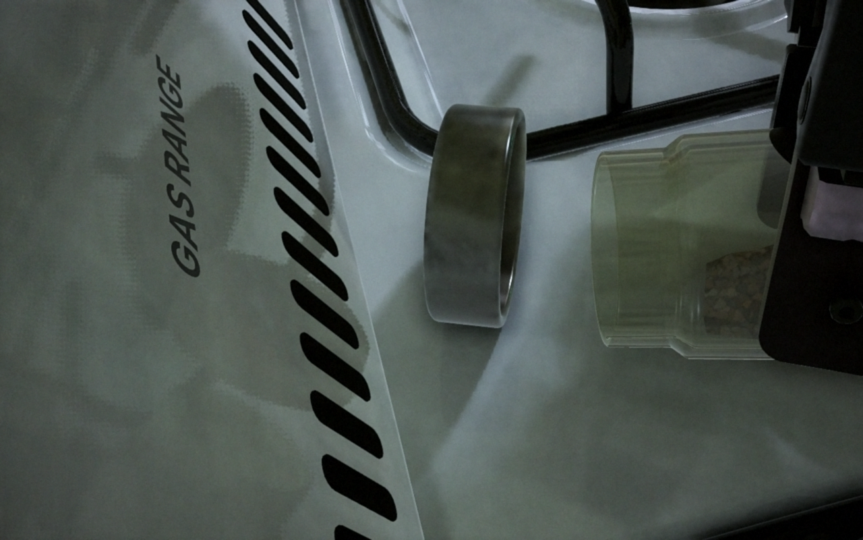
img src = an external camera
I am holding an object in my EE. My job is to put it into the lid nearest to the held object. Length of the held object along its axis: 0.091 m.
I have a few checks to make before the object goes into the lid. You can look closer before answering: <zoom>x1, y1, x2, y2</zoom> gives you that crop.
<zoom>440, 0, 820, 380</zoom>
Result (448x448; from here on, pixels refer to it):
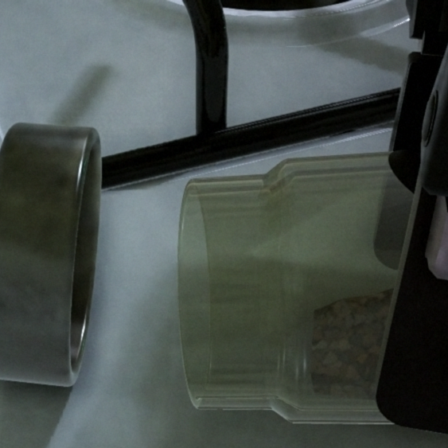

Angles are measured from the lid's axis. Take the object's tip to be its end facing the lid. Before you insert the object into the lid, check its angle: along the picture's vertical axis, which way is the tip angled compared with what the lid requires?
Down

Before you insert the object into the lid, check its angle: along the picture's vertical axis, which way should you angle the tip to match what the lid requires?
Up

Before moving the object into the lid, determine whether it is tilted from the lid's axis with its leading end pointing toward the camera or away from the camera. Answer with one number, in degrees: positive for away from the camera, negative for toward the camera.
8.6

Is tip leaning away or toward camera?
away

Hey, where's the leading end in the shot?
[194, 294]

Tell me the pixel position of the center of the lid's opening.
[86, 258]

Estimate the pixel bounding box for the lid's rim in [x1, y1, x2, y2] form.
[70, 143, 99, 372]

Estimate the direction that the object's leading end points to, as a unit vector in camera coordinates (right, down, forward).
[-0.95, 0.03, 0.32]

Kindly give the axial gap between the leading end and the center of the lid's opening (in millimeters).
18.5 mm

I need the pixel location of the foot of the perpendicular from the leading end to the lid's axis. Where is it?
[197, 267]

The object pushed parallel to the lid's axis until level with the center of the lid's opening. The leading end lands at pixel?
[83, 284]
